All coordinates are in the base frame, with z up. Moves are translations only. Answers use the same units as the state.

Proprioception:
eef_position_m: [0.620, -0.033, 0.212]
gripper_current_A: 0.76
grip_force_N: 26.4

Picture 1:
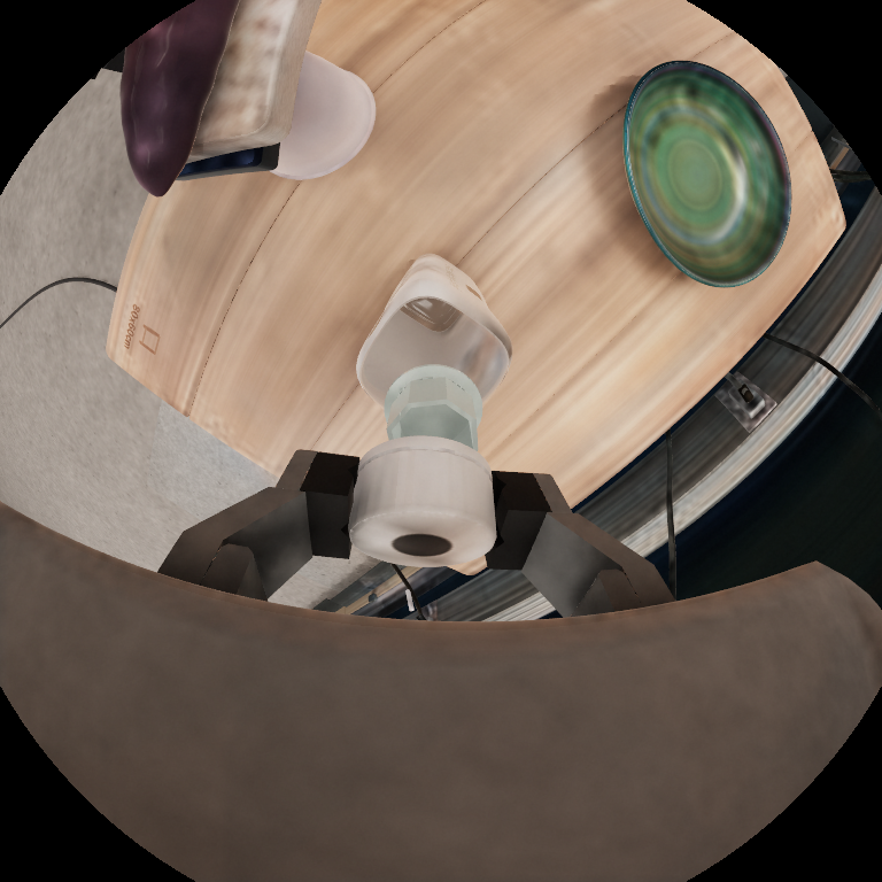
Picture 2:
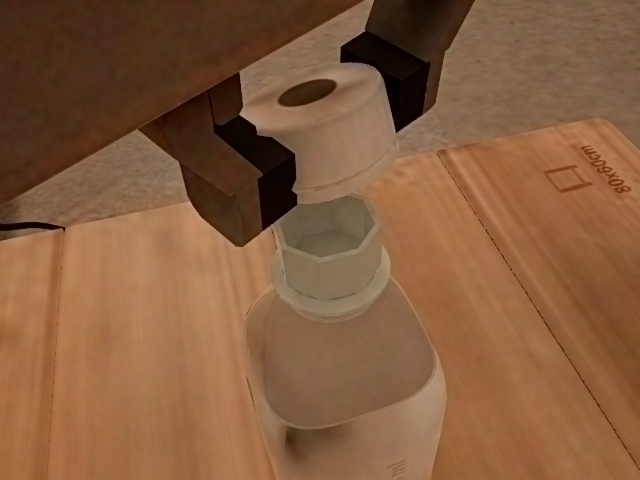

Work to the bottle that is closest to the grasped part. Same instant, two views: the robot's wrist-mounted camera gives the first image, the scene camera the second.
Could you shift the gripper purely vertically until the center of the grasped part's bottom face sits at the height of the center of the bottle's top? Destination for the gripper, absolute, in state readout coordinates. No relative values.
[0.620, -0.033, 0.196]
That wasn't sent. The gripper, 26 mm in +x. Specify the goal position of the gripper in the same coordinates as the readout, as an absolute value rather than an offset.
[0.646, -0.033, 0.212]
